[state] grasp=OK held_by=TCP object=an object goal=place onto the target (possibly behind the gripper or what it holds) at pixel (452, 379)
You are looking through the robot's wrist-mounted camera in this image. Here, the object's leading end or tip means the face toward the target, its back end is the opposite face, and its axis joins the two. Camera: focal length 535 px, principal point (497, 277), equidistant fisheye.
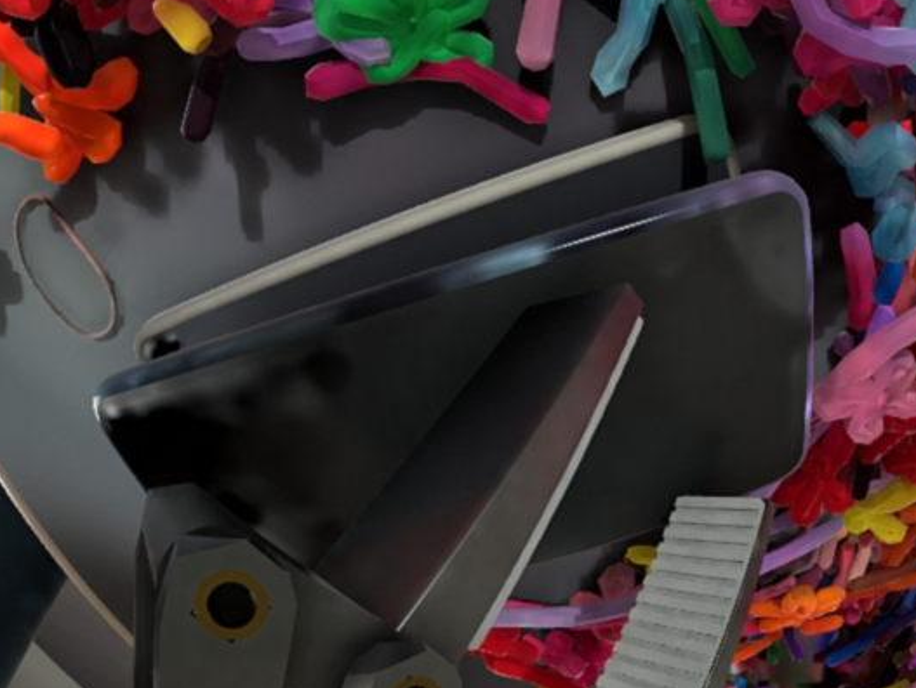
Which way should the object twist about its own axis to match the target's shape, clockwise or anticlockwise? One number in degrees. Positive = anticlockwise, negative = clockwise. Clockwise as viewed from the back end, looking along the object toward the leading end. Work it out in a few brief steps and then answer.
Across its leading end, its midline runs from (175, 500) to (797, 328)
Matched to the target, that would run from (182, 509) to (796, 315)
So it's rolled about 3° clockwise
Final answer: 3
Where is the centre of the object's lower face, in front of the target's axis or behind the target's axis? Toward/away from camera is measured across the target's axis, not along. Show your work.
Leading end at (458, 440), target at (452, 379)
Gap along the axis ≈ 16.4 mm
Pushed straight on, it lands at (457, 400)
Its miss has a component of 20.2 px away from the viewer
Scale that way ≈ 3.37 px/mm
Offset = 20.2 / 3.37 = 6.0 mm
Final answer: Behind
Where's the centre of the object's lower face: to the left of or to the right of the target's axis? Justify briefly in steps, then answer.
Leading end at (458, 440), target at (452, 379)
Gap along the axis ≈ 16.4 mm
Pushed straight on, it lands at (457, 400)
Its miss has a component of 5.5 px to the right
Scale that way ≈ 4.04 px/mm
Offset = 5.5 / 4.04 = 1.4 mm
Final answer: Right
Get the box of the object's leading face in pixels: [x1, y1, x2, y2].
[93, 160, 795, 590]
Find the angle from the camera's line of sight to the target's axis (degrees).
32°
